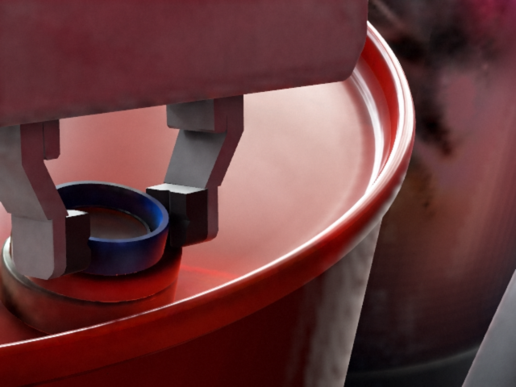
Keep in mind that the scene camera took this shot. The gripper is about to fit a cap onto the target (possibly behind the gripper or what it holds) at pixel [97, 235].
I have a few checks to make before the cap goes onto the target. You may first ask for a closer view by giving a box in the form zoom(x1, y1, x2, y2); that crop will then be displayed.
zoom(0, 77, 310, 387)
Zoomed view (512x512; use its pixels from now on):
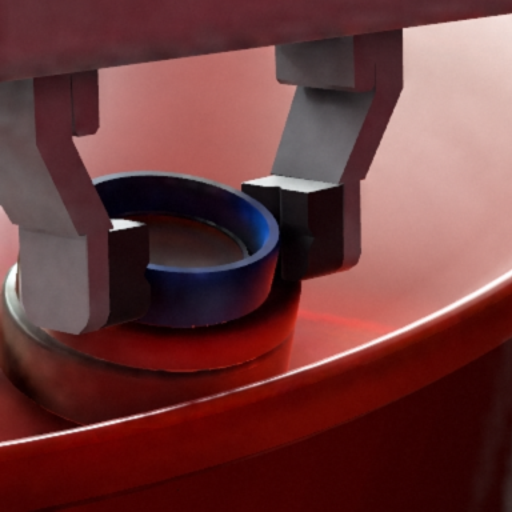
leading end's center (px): x=163, y=276
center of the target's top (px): x=161, y=262
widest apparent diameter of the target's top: 283 px
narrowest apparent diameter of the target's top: 133 px
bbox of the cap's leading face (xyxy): [55, 226, 270, 331]
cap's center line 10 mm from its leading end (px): x=169, y=229
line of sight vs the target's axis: 62 degrees
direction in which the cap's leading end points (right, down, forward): [-0.16, 0.89, 0.43]
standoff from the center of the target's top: 1.5 mm
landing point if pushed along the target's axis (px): x=162, y=284
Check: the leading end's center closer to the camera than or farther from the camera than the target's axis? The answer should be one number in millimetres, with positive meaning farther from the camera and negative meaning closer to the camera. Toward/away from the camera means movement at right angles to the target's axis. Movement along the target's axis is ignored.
-8.6
